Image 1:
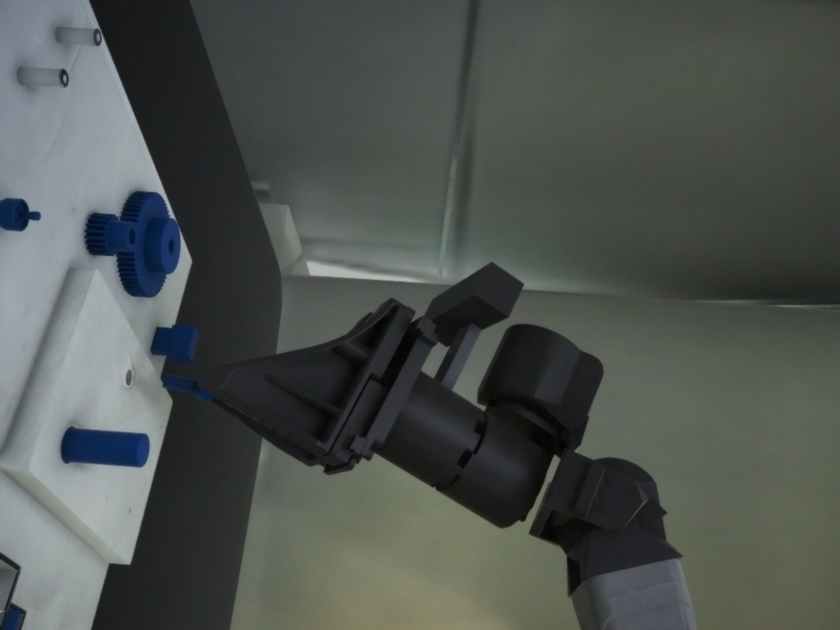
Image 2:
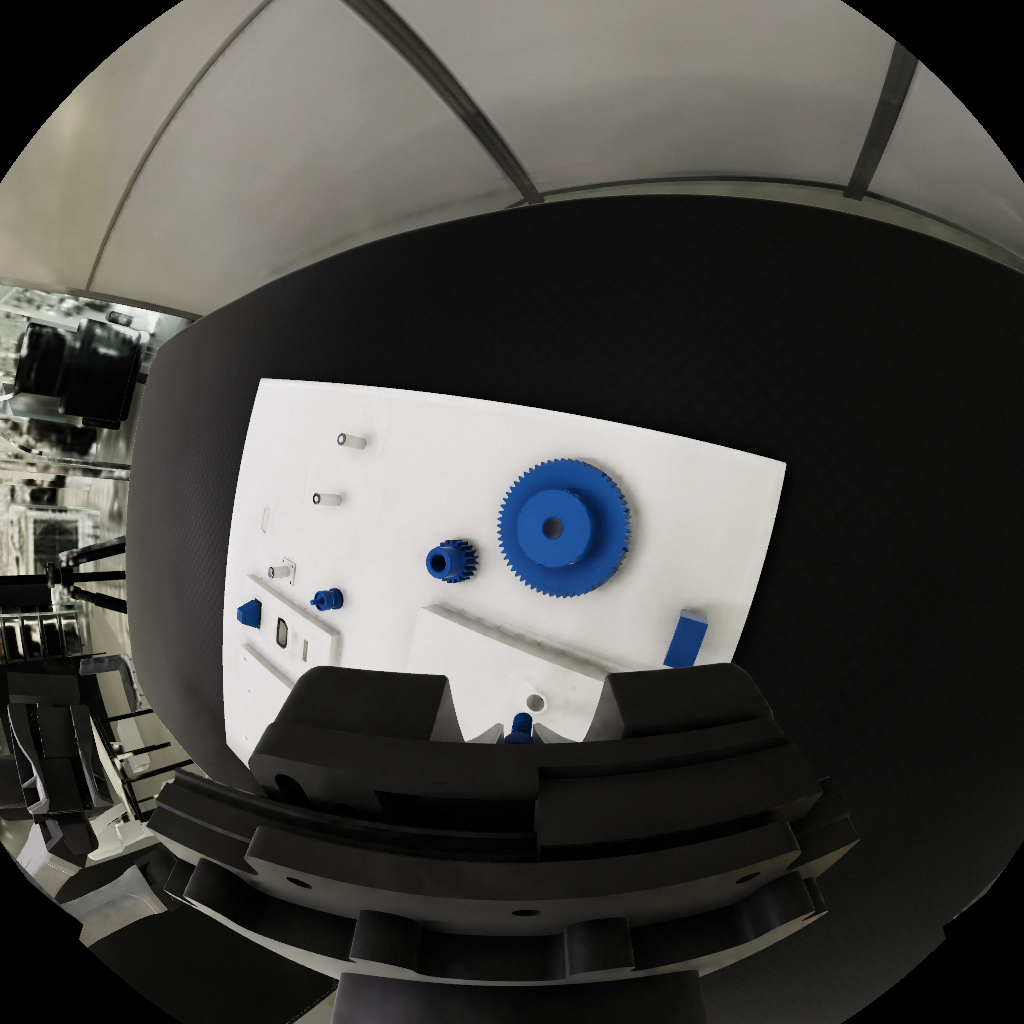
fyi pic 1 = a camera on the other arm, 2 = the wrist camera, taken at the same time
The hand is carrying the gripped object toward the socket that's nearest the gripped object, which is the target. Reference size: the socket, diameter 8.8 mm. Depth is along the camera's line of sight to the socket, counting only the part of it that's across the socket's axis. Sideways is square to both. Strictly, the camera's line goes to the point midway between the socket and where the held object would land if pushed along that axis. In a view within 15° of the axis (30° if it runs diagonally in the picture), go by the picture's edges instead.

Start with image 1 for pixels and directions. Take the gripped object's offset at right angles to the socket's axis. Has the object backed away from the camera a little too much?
Yes
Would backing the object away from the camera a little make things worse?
Yes
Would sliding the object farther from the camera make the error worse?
Yes
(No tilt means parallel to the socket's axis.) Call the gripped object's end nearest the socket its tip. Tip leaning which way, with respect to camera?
Toward the camera.
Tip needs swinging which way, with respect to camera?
Away from the camera.
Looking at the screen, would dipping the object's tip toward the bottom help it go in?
Yes
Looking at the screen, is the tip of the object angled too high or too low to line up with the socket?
Too high
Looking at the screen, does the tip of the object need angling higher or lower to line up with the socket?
Lower
